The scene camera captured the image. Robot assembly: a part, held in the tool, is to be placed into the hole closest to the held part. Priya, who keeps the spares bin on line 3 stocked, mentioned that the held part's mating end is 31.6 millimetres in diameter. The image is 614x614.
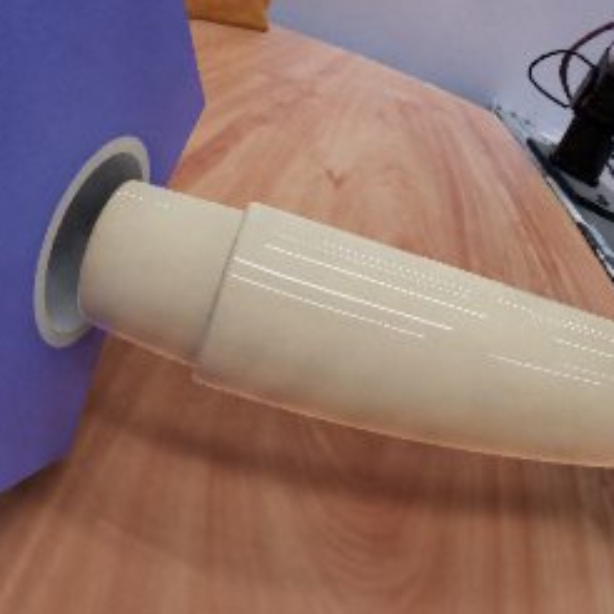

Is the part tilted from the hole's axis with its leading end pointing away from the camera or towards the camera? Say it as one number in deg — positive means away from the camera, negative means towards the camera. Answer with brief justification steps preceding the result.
If it were straight, the part would be seen about 69° from end-on
It's seen about 74° from end-on
Its tail end leans 74 - 69 = 5° away from the camera, so its leading end points towards the camera
Answer: -5
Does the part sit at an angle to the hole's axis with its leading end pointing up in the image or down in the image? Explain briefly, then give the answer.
Leading end at x=107, y=249
50 mm back along its center line: x=383, y=340
If it were straight, that would be at x=386, y=356
The difference has a component of 14.8 px up in the image
At about 5.81 px/mm, that's 14.8 / 5.81 = 2.5 mm
Its tail end leans asin(2.5 / 50) = 3° that way, so its leading end points down in the image
Answer: Down
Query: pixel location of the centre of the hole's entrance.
x=98, y=244
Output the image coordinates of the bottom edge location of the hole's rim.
x=66, y=332
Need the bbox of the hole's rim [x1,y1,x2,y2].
[44, 152, 142, 332]
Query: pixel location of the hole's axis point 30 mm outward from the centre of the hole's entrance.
x=262, y=311
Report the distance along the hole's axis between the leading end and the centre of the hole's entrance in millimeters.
1.8 mm
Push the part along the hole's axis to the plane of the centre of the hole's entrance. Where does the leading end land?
x=98, y=245
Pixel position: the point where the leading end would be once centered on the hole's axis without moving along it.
x=107, y=247
